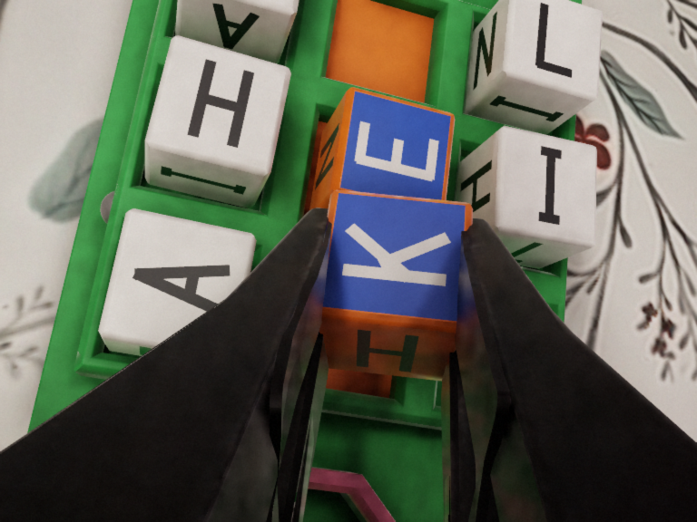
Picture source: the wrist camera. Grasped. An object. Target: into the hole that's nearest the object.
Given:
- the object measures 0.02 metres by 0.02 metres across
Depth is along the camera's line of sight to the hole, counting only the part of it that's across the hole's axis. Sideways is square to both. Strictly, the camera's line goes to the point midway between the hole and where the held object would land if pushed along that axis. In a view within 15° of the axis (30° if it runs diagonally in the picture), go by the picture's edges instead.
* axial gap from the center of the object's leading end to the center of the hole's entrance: 17 mm
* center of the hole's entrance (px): (348, 328)
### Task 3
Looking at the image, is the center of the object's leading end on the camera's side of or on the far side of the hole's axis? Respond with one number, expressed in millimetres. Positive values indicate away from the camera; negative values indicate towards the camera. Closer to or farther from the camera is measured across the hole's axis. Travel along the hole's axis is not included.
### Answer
2
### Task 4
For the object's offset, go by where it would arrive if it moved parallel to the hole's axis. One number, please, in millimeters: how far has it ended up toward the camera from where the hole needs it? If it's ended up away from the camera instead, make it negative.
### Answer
-2 mm
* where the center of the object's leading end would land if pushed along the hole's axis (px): (359, 329)
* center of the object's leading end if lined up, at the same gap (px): (376, 315)
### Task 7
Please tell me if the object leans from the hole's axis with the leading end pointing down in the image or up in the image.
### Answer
down
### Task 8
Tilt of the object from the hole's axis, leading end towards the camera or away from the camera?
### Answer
away
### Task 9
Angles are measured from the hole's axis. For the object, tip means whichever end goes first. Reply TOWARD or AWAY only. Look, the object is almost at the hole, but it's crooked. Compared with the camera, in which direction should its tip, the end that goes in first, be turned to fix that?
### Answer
TOWARD
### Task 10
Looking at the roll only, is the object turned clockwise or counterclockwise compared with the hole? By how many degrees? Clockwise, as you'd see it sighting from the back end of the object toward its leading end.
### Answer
1.0 degrees clockwise
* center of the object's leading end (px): (388, 316)
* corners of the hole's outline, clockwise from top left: (294, 253), (416, 277), (402, 404), (273, 384)
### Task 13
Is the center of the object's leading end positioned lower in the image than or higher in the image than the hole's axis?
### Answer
lower
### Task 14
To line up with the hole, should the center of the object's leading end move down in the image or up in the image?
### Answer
up
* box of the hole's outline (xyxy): [273, 253, 416, 404]
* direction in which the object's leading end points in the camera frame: [0.00, 0.48, 0.88]
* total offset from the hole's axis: 2 mm
